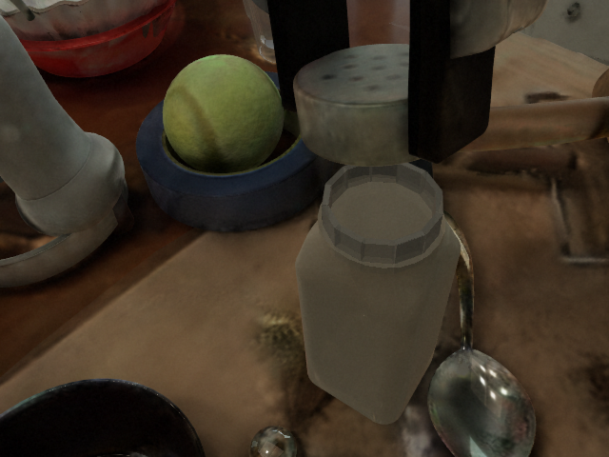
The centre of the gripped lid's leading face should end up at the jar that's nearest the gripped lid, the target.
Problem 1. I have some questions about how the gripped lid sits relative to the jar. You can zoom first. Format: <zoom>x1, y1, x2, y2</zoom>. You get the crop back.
<zoom>220, 0, 530, 310</zoom>
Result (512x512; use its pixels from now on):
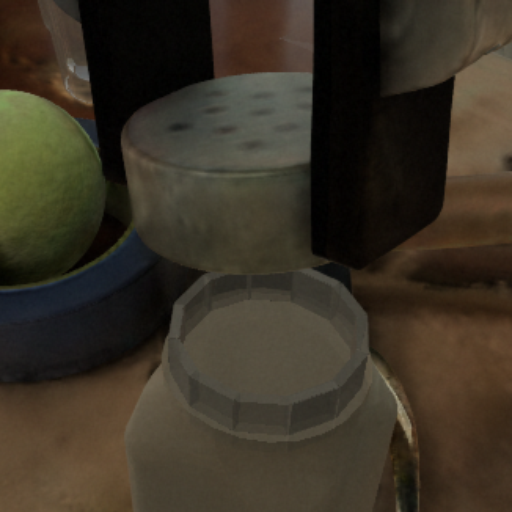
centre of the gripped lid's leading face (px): (263, 212)
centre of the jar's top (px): (268, 326)
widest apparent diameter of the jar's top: 201 px
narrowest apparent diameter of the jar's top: 143 px
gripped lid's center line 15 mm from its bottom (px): (257, 121)
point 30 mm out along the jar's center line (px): (278, 190)
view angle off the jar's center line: 43.8°
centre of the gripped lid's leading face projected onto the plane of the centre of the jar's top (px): (257, 321)

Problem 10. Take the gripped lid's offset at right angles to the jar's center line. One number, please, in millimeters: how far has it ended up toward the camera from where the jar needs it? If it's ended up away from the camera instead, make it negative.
-1.1 mm

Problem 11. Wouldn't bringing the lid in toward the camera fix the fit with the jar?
Yes

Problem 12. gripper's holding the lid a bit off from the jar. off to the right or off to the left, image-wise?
to the left

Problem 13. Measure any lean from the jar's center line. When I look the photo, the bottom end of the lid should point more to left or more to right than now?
left

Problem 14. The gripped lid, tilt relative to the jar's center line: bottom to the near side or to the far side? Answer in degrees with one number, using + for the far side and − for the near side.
-12.3

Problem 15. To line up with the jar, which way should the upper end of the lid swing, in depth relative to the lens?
Toward the lens
